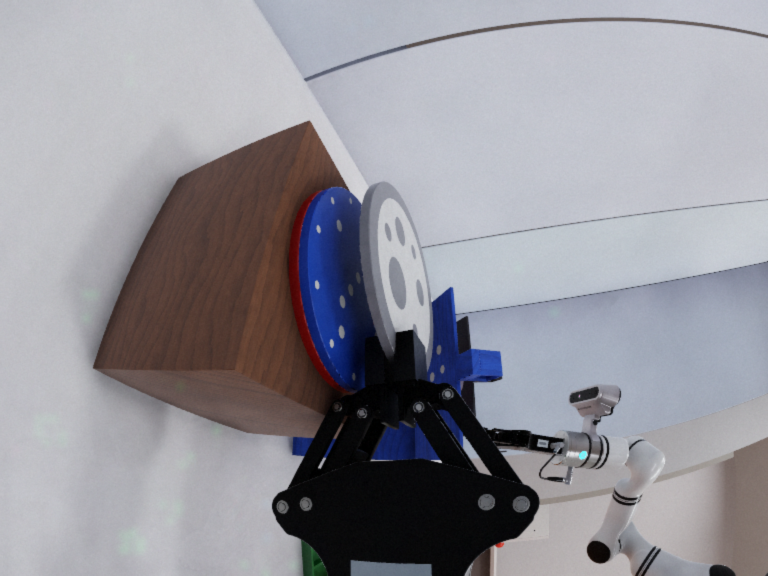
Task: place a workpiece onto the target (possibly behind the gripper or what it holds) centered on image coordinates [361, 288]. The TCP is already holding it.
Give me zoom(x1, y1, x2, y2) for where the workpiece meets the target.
zoom(160, 160, 570, 570)
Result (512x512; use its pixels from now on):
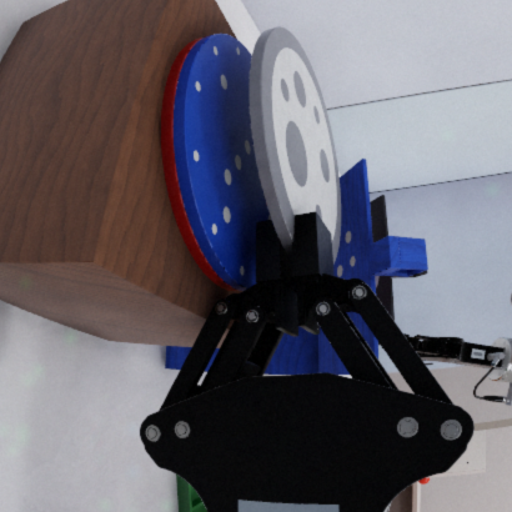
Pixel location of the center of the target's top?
(251, 160)
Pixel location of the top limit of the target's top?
(232, 35)
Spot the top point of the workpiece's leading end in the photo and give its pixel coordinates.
(278, 32)
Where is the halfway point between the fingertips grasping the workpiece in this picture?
(295, 218)
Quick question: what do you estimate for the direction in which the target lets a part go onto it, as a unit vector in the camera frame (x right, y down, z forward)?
[-0.94, 0.14, 0.30]
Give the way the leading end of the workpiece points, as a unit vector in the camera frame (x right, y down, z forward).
[-0.93, 0.17, 0.32]
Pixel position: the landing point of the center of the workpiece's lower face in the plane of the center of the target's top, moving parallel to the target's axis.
(261, 157)
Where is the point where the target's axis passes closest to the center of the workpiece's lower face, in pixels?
(292, 153)
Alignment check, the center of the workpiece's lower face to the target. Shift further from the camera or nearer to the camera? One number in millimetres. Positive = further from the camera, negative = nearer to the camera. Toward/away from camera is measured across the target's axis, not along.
-11.3
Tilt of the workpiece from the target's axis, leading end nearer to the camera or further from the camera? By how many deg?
Further, 1°
